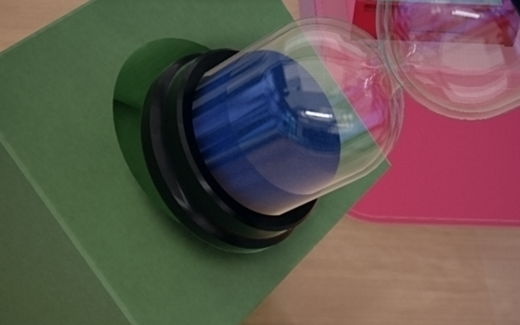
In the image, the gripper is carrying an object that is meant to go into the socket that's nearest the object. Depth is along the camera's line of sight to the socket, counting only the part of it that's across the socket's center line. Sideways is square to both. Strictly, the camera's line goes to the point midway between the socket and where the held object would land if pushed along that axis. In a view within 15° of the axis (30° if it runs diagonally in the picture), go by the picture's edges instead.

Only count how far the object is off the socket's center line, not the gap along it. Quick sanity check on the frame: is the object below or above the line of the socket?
Below
